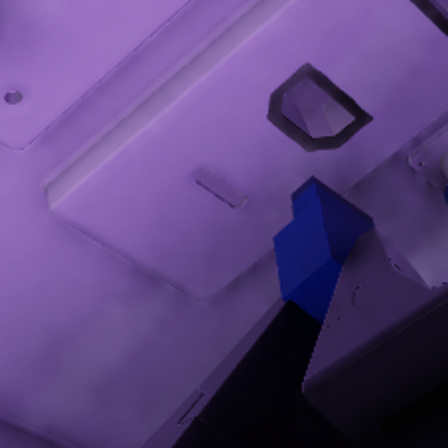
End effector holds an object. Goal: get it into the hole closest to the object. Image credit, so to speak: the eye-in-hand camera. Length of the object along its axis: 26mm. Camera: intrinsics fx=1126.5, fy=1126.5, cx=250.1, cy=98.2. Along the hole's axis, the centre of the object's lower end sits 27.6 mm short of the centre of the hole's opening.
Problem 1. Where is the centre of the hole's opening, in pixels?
(314, 113)
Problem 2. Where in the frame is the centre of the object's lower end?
(328, 209)
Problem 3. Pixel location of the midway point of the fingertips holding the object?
(349, 266)
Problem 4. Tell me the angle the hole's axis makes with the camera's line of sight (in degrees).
42°
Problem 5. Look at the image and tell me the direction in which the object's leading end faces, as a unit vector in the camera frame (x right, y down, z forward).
[-0.08, -0.56, 0.83]
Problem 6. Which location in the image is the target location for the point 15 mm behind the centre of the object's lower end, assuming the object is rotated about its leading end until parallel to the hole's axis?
(352, 265)
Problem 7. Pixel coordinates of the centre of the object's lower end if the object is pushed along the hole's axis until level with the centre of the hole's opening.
(291, 121)
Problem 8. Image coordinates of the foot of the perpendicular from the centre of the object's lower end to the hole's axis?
(354, 201)
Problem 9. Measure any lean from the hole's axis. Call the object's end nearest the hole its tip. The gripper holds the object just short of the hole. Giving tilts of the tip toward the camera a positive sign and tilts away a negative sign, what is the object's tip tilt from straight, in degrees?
-7°
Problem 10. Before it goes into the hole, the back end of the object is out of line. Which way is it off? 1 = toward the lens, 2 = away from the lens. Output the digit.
1
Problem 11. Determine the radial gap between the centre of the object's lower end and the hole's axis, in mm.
5.3 mm
